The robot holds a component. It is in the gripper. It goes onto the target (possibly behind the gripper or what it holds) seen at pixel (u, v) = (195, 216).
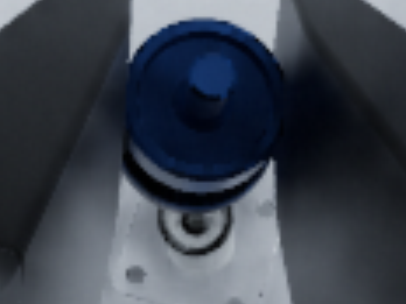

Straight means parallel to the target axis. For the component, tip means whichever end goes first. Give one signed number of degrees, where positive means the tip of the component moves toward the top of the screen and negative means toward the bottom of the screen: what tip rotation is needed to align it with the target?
-3

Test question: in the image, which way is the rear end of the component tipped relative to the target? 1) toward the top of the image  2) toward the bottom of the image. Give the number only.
2

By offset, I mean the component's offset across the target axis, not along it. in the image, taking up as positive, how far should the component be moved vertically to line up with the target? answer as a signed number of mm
-1.6 mm

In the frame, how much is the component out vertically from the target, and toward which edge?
1.6 mm, toward the top edge

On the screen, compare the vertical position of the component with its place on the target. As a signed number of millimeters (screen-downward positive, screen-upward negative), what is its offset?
-1.6 mm

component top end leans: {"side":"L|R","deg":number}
{"side":"R","deg":6}

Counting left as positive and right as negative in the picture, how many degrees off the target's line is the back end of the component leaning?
-6°

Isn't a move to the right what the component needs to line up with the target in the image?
No

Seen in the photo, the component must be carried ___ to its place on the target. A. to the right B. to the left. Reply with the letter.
B
